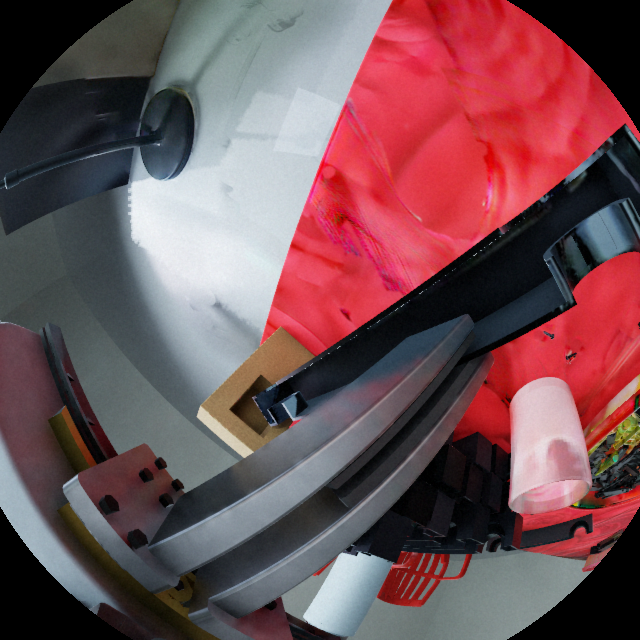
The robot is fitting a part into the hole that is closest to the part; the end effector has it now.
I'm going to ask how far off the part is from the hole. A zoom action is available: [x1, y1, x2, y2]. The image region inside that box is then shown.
[180, 300, 390, 510]
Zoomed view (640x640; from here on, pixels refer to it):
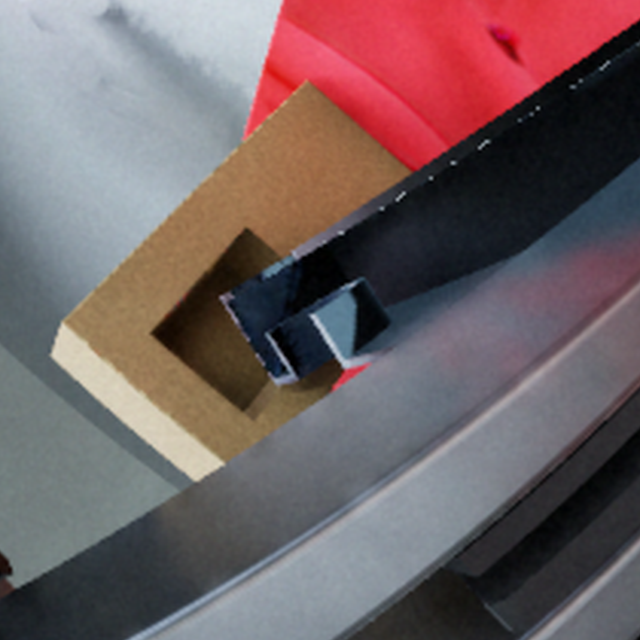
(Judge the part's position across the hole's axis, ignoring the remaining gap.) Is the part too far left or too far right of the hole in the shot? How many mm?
Right, 10.4 mm
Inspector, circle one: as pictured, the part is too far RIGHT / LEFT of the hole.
Right
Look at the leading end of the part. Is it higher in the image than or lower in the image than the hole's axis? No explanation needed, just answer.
Higher
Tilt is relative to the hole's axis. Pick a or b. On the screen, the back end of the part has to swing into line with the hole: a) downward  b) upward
b
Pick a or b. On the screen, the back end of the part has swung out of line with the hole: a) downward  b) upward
a
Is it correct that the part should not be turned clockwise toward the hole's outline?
Yes
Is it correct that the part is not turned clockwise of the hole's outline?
No
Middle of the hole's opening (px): [249, 320]
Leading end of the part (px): [300, 308]
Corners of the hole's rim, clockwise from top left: [246, 226], [339, 306], [254, 421], [149, 333]
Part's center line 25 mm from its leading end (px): [349, 286]
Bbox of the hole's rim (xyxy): [149, 226, 339, 421]
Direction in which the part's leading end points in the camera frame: [-0.51, 0.44, 0.74]
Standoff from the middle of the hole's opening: 3.0 mm
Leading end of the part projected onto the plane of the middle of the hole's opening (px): [295, 312]
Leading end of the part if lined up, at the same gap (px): [253, 316]
